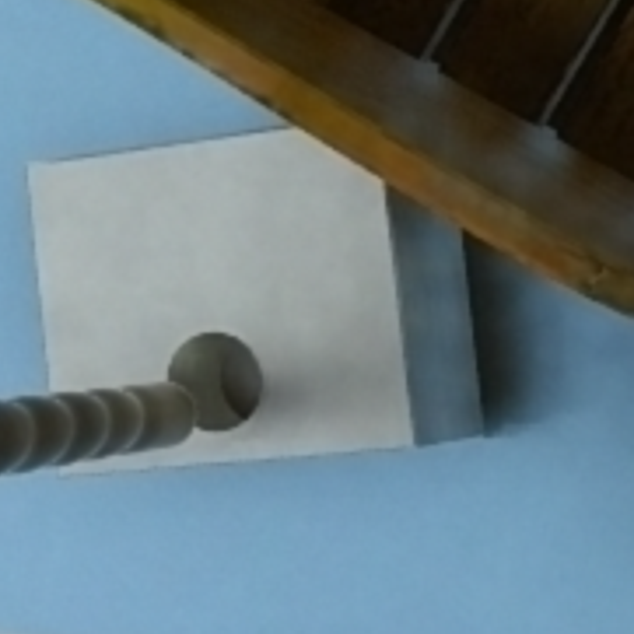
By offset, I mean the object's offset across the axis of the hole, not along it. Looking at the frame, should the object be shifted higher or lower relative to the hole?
Higher

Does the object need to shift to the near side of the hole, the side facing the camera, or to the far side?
near

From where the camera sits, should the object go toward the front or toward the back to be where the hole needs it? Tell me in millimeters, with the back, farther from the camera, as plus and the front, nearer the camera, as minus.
-2.0 mm

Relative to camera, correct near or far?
Near
